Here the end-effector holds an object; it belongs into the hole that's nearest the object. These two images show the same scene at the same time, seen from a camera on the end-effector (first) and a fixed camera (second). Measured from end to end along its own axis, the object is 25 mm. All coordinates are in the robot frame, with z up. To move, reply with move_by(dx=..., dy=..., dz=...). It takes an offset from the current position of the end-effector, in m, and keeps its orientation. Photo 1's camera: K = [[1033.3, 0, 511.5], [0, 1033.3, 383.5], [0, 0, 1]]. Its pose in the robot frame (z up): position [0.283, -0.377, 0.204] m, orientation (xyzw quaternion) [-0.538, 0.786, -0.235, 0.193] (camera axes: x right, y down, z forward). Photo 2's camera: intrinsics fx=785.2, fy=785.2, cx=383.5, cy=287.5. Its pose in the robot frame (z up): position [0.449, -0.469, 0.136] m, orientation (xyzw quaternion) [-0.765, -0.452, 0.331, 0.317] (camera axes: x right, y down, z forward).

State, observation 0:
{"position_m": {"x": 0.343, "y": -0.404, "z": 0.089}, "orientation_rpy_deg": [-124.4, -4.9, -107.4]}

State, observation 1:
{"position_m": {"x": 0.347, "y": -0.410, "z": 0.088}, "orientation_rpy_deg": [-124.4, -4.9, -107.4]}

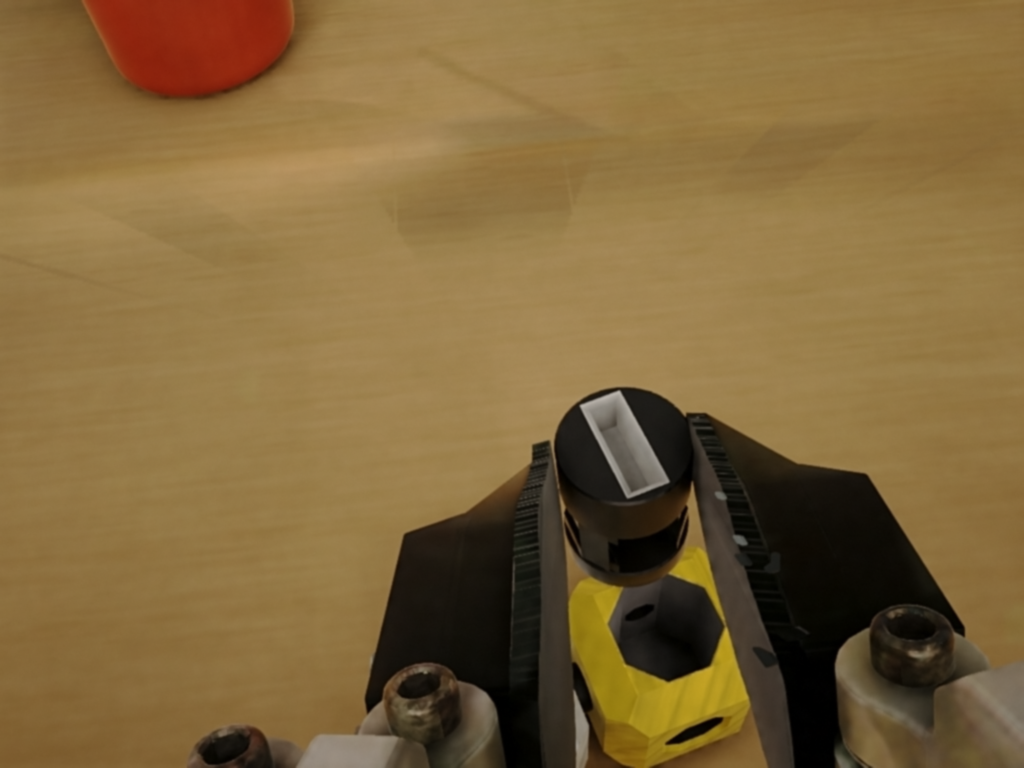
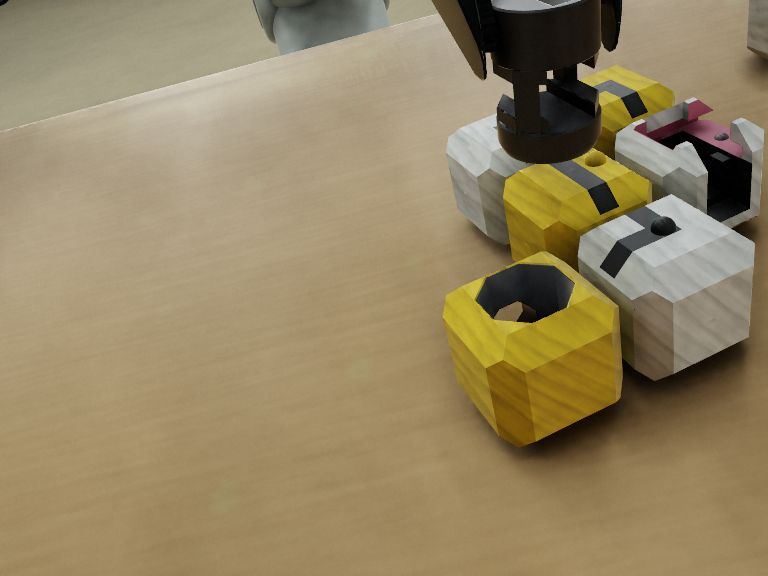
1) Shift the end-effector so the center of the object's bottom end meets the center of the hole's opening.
move_by(dx=-0.003, dy=-0.007, dz=-0.030)

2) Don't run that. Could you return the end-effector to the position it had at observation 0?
move_by(dx=-0.004, dy=0.006, dz=0.001)
